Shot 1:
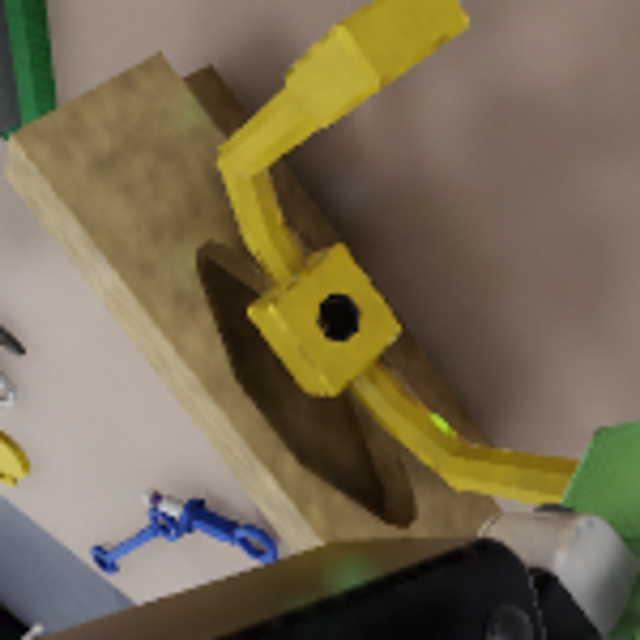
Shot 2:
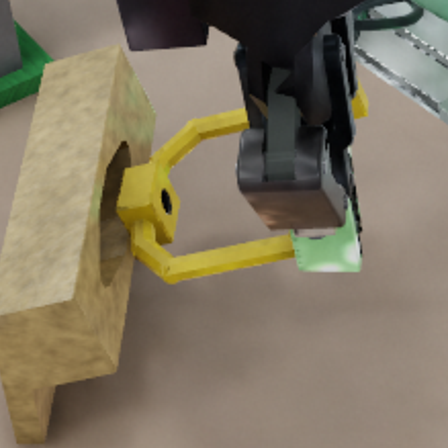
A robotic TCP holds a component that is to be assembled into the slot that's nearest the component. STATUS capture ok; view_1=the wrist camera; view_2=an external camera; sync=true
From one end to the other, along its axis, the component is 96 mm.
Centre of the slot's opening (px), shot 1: [308, 385]
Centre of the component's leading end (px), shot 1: [311, 322]
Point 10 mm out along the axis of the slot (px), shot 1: [324, 384]
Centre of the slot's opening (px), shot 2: [115, 211]
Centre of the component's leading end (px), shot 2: [130, 209]
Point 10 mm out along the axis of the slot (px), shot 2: [138, 205]
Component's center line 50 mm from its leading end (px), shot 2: [244, 184]
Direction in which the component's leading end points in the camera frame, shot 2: [-0.88, 0.21, 0.42]
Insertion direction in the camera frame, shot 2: [-0.89, 0.23, 0.39]
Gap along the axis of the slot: 1 mm
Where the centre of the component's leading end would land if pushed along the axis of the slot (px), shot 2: [128, 210]
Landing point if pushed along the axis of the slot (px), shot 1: [310, 322]
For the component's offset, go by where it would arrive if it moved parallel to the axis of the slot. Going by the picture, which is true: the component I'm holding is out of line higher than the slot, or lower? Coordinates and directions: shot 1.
higher
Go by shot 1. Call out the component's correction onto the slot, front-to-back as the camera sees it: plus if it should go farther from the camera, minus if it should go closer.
-3 mm
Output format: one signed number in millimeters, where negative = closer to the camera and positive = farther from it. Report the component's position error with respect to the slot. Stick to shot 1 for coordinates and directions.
3
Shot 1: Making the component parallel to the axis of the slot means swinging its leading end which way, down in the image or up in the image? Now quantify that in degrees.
Down, 2 deg
